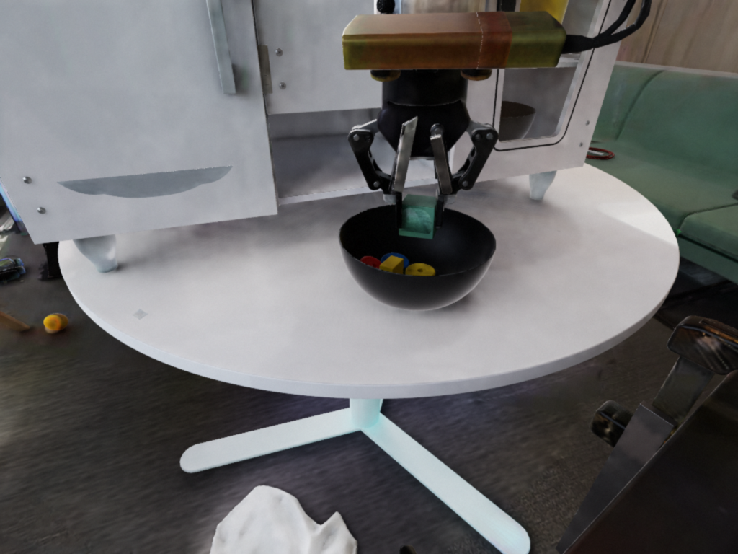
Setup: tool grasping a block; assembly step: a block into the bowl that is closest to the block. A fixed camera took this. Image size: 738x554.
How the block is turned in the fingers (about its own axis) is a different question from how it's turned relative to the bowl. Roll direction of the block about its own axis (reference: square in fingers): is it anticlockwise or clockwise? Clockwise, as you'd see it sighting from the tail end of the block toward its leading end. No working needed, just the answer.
Clockwise
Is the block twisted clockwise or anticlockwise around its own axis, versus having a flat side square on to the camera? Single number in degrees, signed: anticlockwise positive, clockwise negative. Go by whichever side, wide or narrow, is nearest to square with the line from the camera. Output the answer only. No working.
-12
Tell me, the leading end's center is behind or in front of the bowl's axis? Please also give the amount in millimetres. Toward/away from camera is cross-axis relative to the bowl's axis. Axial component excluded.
Unclear from this view: probably between 7.0 mm in front and 4.0 mm behind. I'd look again from closer, or from another side.
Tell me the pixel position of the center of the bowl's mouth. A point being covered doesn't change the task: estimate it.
[416, 234]
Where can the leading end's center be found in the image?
[418, 231]
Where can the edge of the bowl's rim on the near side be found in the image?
[412, 275]
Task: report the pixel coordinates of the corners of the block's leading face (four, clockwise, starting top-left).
[406, 223], [438, 227], [432, 240], [398, 235]
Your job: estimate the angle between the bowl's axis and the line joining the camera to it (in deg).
63 degrees
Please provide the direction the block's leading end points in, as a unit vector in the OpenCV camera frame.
[0.03, 0.84, 0.54]
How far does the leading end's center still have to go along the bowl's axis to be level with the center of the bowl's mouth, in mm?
3.8 mm
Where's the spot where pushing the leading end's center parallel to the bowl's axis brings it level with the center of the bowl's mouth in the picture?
[418, 234]
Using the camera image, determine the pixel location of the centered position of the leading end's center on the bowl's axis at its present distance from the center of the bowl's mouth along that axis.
[416, 231]
